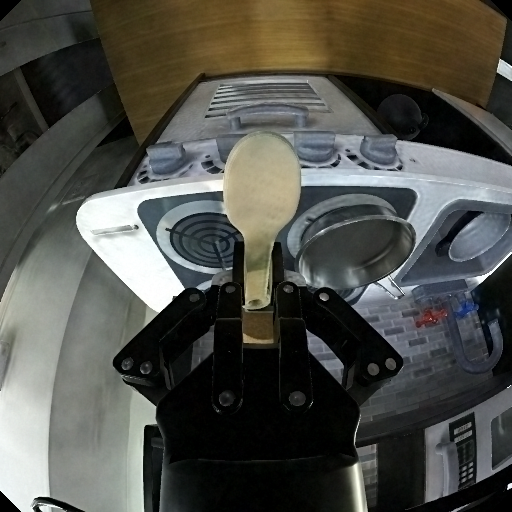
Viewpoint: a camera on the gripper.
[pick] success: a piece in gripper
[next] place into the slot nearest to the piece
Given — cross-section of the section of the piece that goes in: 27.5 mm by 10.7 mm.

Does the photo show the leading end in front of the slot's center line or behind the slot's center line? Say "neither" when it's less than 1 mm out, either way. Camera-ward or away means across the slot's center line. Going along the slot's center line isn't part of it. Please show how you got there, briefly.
Leading end at [254, 305], slot at [263, 304]
Gap along the axis ≈ 0.8 mm
Pushed straight in, it lands at [254, 305]
Its miss has a component of 1.9 px toward the viewer
Scale that way ≈ 0.98 px/mm
Offset = 1.9 / 0.98 = 1.9 mm
So: in front

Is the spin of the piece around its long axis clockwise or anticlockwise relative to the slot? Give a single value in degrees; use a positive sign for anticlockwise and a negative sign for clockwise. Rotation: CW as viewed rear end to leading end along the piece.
7

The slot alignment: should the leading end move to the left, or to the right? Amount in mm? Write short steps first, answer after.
Leading end at [254, 305], slot at [263, 304]
Gap along the axis ≈ 0.8 mm
Pushed straight in, it lands at [254, 305]
Its miss has a component of 9.2 px to the left
Scale that way ≈ 1.07 px/mm
Offset = 9.2 / 1.07 = 8.6 mm
So: right, 8.6 mm

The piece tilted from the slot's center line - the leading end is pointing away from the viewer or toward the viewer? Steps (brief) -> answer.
If it were straight, the piece would be seen about 23° from end-on
It's seen about 27° from end-on
Its rear end leans 27 - 23 = 4° away from the viewer, so its leading end points toward the viewer
So: toward

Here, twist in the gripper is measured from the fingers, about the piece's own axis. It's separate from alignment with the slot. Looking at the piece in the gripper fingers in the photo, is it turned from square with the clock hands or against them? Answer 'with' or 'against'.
against

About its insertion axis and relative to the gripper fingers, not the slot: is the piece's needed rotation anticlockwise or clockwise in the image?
clockwise
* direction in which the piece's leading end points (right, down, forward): [-0.04, 0.62, 0.78]
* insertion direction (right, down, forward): [-0.03, 0.57, 0.82]
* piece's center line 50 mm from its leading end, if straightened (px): [256, 278]
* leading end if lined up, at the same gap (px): [263, 304]
